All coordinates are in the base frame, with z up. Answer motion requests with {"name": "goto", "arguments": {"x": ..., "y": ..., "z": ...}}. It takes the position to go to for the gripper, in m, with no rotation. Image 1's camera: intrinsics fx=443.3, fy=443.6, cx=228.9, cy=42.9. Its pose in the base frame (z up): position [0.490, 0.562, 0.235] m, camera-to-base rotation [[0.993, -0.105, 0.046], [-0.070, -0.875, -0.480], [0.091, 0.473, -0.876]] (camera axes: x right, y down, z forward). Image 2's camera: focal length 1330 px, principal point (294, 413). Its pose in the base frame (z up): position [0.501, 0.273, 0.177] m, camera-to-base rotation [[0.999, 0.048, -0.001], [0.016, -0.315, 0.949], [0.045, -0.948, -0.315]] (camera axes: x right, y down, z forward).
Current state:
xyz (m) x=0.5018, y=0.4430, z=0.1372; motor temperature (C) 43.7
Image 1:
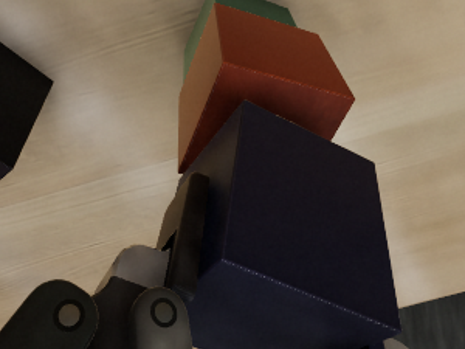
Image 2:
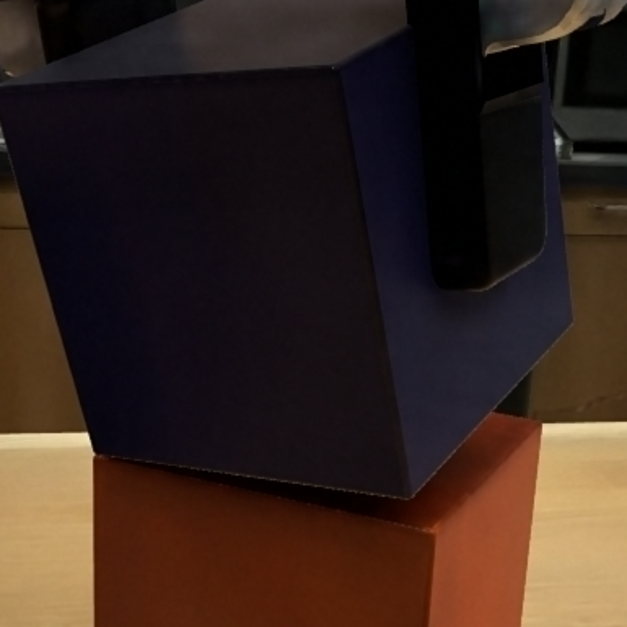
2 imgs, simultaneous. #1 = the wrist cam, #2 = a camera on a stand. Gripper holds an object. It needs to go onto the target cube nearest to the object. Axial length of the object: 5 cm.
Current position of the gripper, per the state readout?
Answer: x=0.5018, y=0.4430, z=0.1372
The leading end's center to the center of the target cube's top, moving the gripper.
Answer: {"name": "goto", "arguments": {"x": 0.5012, "y": 0.4499, "z": 0.1278}}
